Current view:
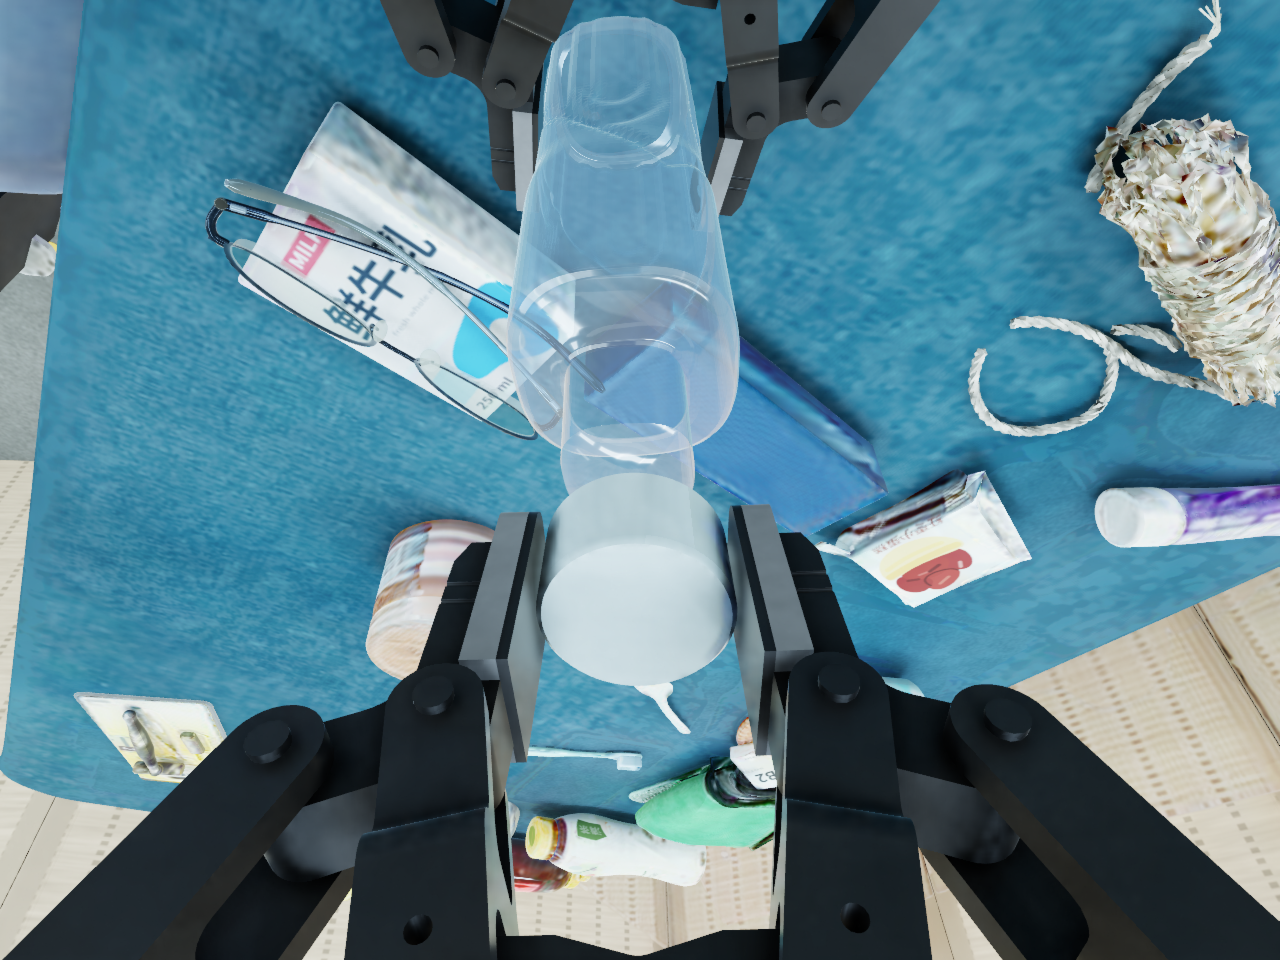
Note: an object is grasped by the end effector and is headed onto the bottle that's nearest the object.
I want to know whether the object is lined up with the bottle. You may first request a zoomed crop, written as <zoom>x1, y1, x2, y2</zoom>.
<zoom>440, 340, 760, 660</zoom>
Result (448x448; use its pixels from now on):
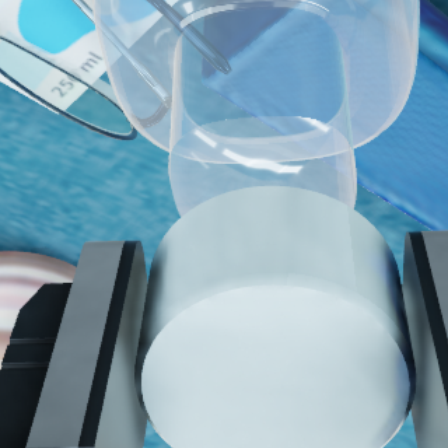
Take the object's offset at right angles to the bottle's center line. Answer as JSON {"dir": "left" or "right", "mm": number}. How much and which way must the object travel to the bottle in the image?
{"dir": "left", "mm": 1}
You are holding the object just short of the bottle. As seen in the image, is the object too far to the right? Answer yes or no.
Yes
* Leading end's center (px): (275, 293)
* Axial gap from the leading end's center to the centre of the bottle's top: 13 mm
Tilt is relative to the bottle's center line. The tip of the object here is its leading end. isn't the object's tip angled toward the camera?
no
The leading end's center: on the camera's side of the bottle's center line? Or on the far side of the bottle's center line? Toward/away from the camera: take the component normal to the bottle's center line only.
Far side
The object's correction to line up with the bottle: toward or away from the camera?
Toward
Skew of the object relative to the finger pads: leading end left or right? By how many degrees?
1° right
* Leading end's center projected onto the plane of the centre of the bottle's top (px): (272, 221)
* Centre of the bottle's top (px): (264, 186)
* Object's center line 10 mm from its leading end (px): (275, 344)
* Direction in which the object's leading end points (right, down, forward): [0.00, -0.56, 0.83]
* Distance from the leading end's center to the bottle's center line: 8 mm
